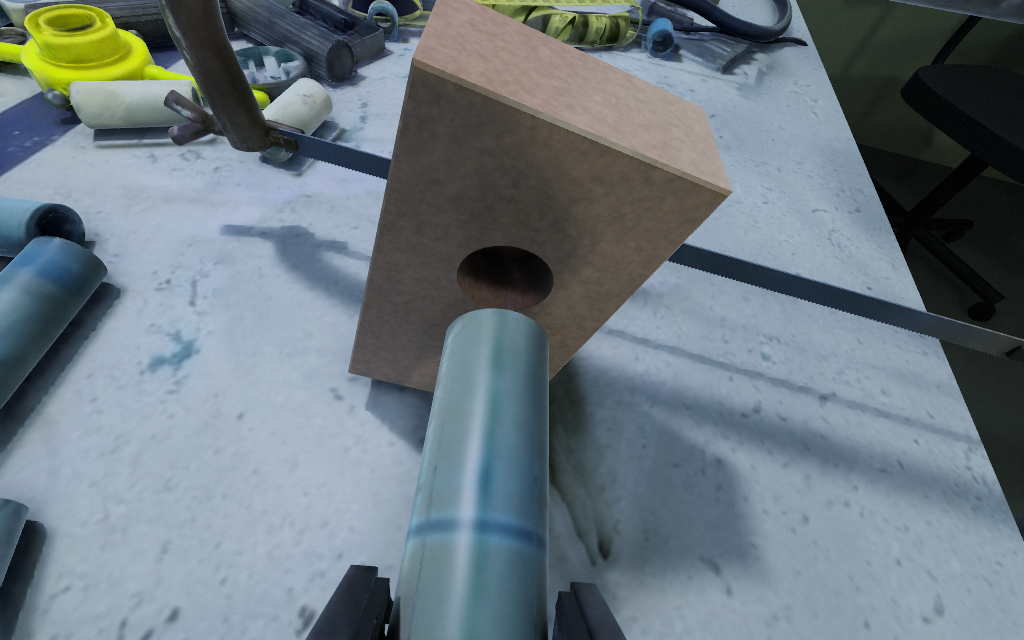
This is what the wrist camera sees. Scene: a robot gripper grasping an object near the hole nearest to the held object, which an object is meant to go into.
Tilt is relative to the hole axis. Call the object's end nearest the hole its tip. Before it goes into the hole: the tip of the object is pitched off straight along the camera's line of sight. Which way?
Away from the lens
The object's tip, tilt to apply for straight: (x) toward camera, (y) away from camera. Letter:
x
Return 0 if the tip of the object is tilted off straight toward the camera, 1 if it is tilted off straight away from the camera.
1
